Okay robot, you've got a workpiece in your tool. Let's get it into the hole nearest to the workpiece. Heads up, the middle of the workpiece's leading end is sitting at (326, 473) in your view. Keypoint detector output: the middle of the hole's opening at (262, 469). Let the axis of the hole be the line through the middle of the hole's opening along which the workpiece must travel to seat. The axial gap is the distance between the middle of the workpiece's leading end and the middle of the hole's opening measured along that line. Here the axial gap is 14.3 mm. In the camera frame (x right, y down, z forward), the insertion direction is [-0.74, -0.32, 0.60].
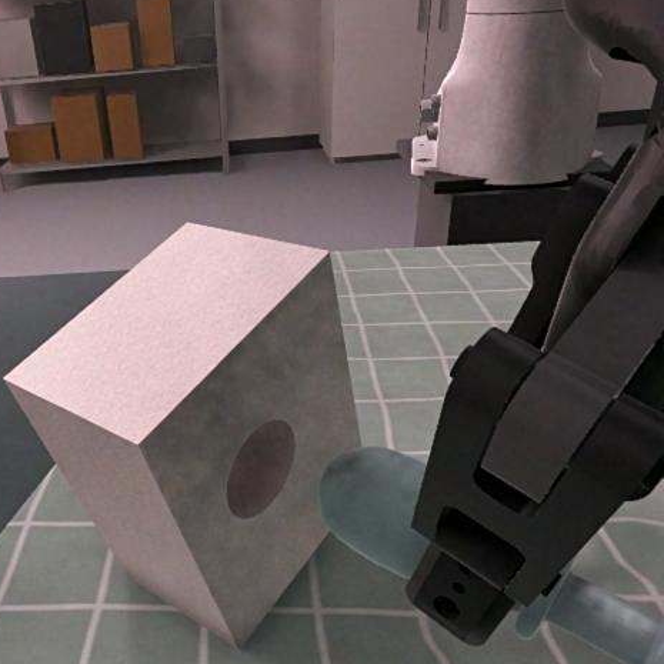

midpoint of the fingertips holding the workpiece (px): (484, 561)
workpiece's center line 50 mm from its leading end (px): (486, 559)
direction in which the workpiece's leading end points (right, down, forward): [-0.74, -0.41, 0.53]
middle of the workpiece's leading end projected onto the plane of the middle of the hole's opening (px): (287, 456)
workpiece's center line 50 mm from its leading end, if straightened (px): (490, 543)
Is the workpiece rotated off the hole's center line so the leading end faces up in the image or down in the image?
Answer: up
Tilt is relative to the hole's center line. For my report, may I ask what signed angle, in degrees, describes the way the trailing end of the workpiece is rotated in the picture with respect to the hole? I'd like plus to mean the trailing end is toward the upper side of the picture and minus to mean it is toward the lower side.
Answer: -5°
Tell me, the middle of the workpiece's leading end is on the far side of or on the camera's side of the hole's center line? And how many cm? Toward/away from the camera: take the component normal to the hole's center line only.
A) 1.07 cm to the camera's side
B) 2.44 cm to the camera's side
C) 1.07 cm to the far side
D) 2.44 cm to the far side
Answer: C
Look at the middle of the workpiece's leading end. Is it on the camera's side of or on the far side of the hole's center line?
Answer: far side
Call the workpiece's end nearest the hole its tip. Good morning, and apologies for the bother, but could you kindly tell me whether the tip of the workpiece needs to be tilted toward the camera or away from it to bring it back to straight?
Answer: Away
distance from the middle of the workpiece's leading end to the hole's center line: 1.25 cm
